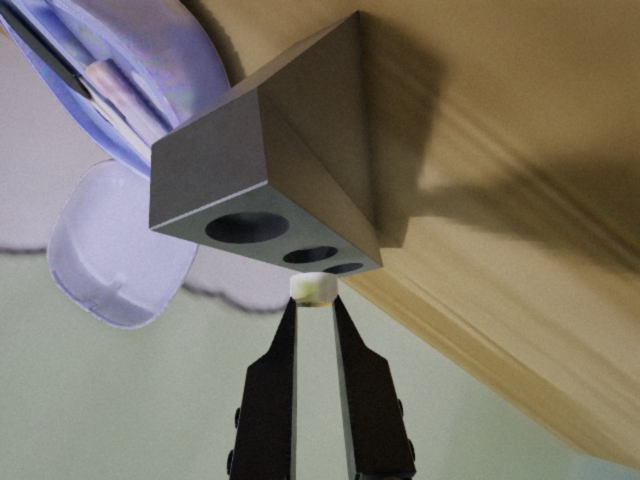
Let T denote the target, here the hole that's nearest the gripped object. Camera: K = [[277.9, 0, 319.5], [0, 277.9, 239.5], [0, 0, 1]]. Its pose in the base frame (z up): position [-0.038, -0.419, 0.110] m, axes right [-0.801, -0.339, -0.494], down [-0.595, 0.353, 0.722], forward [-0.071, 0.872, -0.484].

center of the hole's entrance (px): x=310, y=255
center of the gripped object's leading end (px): x=313, y=277
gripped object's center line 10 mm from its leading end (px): x=314, y=302
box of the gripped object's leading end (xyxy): [290, 272, 337, 282]
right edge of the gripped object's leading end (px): x=337, y=276
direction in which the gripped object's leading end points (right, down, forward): [-0.04, -0.94, 0.35]
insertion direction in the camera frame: [-0.16, -0.94, 0.31]
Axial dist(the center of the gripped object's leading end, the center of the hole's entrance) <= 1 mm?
no
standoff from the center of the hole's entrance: 10 mm
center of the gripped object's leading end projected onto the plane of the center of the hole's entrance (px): x=310, y=255
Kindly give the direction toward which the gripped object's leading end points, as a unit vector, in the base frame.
[0.57, -0.01, -0.82]
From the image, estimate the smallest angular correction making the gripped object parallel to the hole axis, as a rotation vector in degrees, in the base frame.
[1, -7, 1]
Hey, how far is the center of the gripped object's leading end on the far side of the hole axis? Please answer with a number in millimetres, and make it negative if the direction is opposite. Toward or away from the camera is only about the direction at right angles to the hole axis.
0
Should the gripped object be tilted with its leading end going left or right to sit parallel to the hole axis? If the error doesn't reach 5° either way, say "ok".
left
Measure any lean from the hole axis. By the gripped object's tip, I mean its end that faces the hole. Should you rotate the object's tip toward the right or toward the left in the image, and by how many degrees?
Toward the left, 7°
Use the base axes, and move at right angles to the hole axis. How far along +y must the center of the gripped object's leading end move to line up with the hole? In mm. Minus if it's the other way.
0
